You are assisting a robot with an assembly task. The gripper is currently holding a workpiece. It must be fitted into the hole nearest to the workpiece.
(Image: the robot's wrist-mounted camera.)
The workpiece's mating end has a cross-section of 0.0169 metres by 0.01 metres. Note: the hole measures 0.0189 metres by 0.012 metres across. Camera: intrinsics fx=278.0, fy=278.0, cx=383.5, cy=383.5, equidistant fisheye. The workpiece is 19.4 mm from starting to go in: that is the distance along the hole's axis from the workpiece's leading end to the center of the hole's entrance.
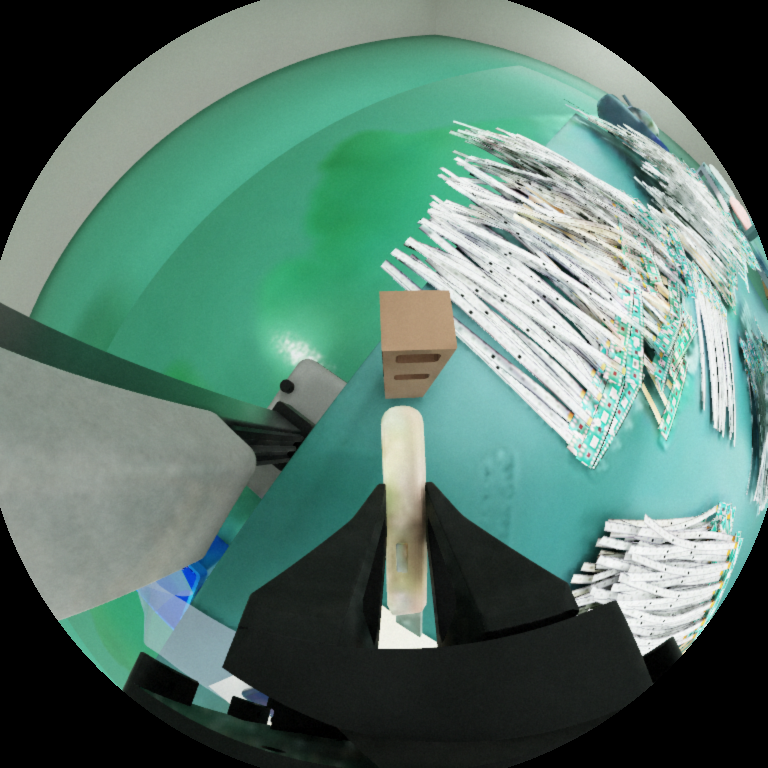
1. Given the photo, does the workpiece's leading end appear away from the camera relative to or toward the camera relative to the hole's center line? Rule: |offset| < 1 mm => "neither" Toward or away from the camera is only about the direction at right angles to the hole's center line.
away
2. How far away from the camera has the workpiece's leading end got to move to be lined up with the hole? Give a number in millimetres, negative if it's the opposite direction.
-3.4
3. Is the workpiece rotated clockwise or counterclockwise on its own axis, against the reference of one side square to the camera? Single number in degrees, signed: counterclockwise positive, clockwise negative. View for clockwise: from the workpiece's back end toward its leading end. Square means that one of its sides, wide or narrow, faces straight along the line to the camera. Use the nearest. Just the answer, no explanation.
20
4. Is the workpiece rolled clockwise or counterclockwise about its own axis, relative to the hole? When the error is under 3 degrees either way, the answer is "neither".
counterclockwise
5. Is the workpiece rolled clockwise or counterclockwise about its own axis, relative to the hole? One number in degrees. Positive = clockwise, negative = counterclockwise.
-23
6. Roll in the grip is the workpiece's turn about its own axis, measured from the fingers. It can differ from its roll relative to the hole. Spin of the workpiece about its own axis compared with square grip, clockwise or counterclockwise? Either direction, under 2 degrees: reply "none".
counterclockwise
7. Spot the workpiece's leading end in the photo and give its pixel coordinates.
[401, 406]
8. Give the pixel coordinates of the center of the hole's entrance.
[417, 358]
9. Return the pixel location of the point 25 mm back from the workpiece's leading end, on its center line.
[403, 466]
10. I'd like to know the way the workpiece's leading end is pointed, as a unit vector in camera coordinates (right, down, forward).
[-0.03, -0.98, 0.21]
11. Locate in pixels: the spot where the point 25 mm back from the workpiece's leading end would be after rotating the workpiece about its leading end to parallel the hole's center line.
[404, 466]
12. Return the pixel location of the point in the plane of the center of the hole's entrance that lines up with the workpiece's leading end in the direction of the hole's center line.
[399, 362]
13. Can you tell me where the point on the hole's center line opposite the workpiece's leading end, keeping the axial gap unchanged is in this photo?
[420, 404]
